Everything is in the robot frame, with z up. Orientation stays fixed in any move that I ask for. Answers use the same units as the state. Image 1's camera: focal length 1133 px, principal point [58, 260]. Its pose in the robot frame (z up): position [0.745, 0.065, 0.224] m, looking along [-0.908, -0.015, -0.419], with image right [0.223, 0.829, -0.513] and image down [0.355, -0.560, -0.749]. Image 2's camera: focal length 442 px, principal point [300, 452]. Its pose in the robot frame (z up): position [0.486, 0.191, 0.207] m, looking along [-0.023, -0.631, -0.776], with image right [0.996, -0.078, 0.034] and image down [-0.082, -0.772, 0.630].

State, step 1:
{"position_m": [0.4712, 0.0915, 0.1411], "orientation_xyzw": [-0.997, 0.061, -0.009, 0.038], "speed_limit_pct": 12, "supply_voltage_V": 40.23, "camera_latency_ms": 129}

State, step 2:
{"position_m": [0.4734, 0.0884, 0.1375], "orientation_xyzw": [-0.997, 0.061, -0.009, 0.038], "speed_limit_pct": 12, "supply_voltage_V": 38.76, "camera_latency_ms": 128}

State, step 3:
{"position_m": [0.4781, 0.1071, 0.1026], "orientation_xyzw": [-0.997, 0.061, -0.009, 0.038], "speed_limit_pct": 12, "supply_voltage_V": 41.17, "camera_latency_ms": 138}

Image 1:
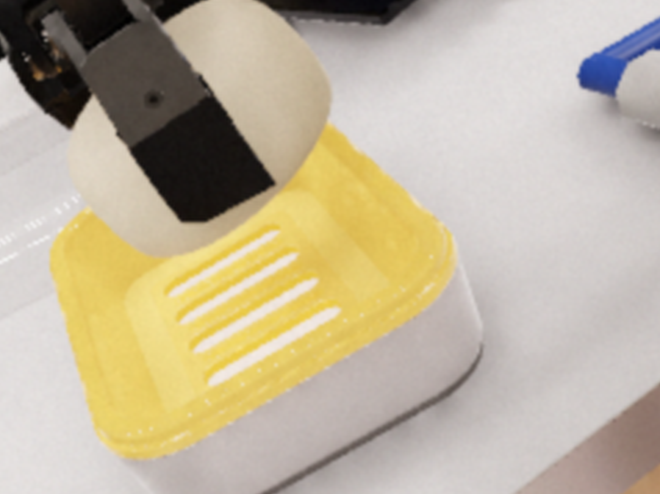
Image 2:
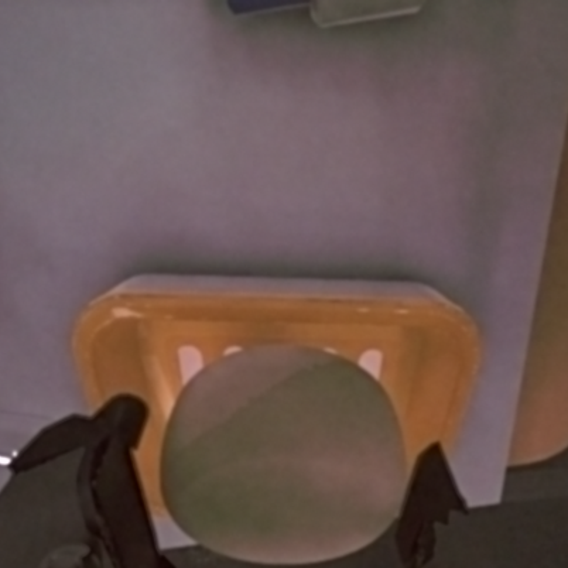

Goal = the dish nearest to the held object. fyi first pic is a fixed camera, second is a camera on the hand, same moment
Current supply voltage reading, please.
41.17 V
